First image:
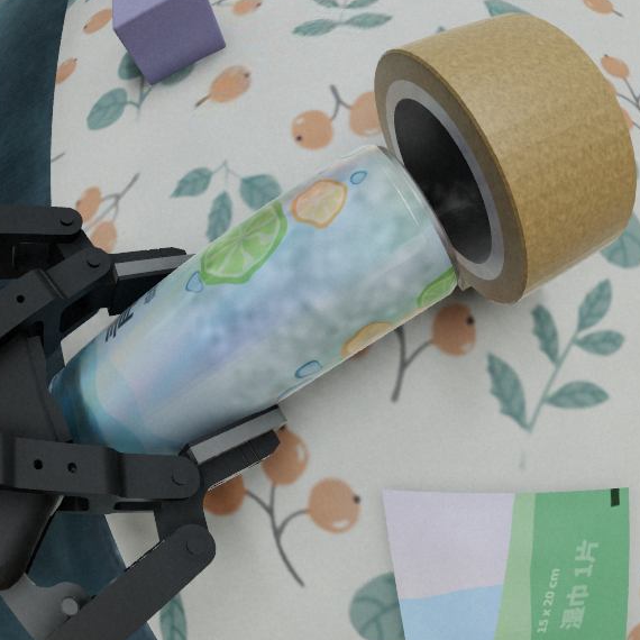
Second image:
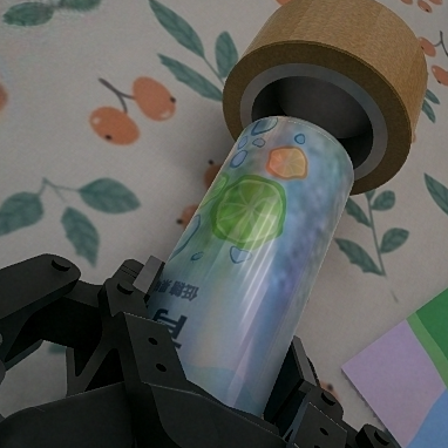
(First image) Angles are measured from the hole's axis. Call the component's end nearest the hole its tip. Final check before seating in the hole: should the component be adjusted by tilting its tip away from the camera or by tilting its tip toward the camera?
It should be adjusted by tilting its tip 5° away from the camera.

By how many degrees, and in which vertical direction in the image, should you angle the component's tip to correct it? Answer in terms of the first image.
3° down

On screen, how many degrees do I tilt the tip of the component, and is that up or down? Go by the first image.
3°, down

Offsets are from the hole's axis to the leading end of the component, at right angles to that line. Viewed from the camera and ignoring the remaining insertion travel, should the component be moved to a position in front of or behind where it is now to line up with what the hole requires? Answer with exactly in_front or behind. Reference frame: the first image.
in_front

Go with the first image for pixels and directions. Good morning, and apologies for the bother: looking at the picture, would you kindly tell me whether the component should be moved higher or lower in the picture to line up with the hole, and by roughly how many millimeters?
Higher, by 5.4 mm

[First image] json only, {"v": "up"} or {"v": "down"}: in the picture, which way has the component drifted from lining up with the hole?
{"v": "down"}

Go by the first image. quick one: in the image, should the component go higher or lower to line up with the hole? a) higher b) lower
a
